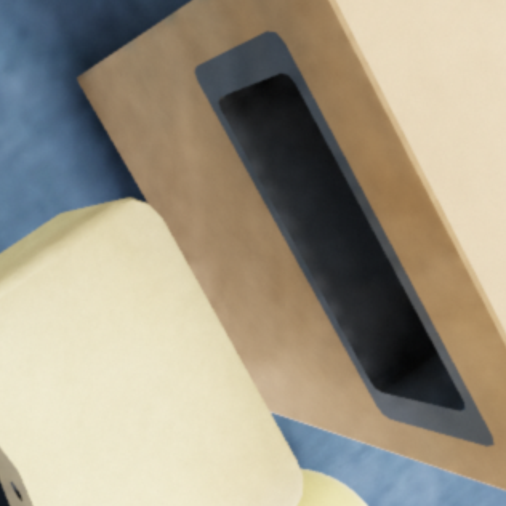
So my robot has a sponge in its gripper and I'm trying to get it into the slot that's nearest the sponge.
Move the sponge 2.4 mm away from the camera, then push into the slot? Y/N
No. That move goes the wrong way. Swing the sponge's tail end 2.8° up in the image and 8.7° away from the camera, pivoting on its leading end. Twist it 2.3° counterclockwise, as seen from its tail end. Move the sponge 2.4 mm towards the camera. Then push it straight in.
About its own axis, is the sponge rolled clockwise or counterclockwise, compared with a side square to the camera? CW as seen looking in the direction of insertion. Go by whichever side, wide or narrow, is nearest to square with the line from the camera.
clockwise
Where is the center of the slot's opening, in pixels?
(336, 249)
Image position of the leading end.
(198, 341)
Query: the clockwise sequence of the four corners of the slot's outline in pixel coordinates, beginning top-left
(215, 99), (288, 70), (469, 413), (375, 391)
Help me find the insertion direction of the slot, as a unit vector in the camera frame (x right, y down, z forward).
[0.83, -0.55, 0.13]
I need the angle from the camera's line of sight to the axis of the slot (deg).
64.7°
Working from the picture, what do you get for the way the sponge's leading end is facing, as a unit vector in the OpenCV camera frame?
[0.78, -0.56, 0.28]
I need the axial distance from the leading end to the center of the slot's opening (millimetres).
33.8 mm
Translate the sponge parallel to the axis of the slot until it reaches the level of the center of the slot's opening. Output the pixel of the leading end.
(331, 251)
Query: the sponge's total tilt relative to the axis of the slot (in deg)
9.1°
